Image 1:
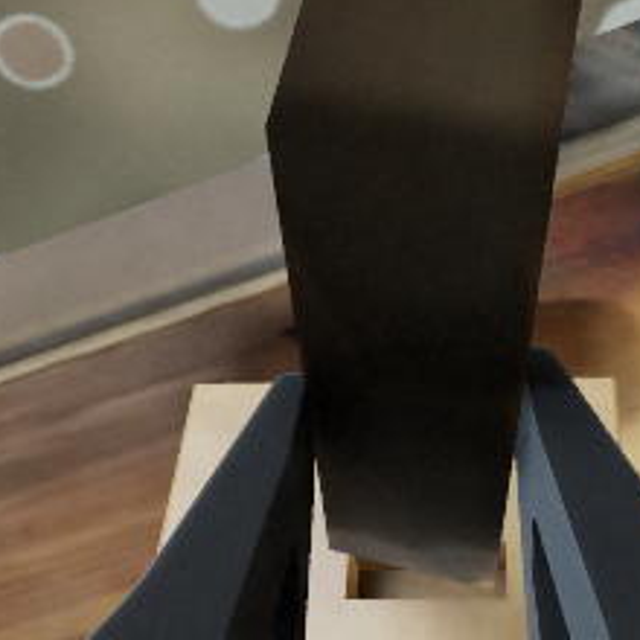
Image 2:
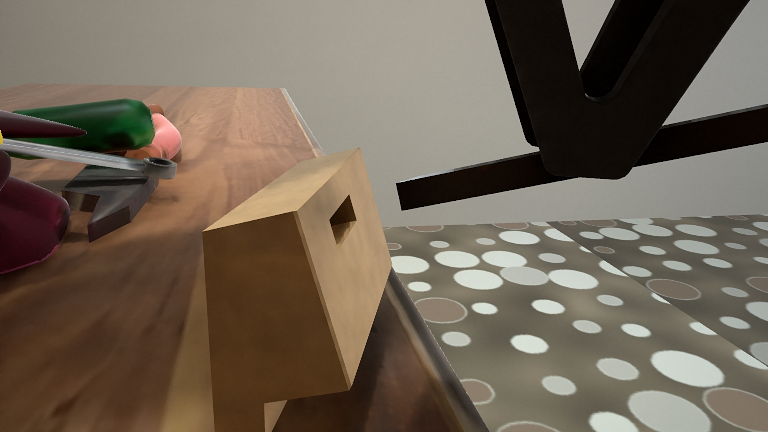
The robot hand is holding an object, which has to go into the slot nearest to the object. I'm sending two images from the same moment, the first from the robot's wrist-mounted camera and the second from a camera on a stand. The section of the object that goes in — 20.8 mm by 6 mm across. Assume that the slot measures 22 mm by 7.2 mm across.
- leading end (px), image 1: (416, 544)
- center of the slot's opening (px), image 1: (426, 569)
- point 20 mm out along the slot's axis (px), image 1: (412, 507)
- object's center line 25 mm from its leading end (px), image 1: (417, 452)
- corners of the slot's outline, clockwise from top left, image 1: (349, 541), (505, 540), (506, 598), (344, 599)
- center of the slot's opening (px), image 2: (344, 220)
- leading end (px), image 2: (409, 192)
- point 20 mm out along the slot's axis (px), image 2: (426, 202)
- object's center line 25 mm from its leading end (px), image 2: (520, 170)
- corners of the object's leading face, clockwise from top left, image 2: (395, 183), (417, 176), (422, 200), (401, 211)
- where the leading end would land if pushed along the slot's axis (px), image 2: (340, 207)
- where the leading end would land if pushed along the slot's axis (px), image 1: (427, 595)
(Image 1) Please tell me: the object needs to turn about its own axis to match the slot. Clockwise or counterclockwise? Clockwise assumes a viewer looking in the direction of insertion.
counterclockwise
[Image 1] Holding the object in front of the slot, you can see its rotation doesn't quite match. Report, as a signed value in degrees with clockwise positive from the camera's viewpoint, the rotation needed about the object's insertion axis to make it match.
-10 degrees
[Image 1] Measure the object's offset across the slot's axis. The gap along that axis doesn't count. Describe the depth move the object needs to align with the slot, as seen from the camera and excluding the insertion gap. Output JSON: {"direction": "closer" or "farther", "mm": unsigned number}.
{"direction": "farther", "mm": 3.2}
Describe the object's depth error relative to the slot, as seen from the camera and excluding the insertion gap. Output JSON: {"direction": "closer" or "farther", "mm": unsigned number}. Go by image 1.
{"direction": "closer", "mm": 3.2}
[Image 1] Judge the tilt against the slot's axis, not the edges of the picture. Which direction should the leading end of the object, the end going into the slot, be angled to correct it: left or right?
right
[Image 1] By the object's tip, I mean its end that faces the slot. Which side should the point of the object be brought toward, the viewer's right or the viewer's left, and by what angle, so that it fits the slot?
The viewer's right, 5°
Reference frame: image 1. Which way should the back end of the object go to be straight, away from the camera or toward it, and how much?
Away from the camera, 2 degrees.
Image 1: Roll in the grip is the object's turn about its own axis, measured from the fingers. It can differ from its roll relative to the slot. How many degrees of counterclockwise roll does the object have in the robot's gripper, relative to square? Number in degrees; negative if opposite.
-13
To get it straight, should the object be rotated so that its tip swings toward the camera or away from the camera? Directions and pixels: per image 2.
Toward the camera
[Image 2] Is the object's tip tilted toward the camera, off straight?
No.
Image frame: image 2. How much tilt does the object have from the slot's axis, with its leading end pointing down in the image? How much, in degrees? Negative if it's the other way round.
-1
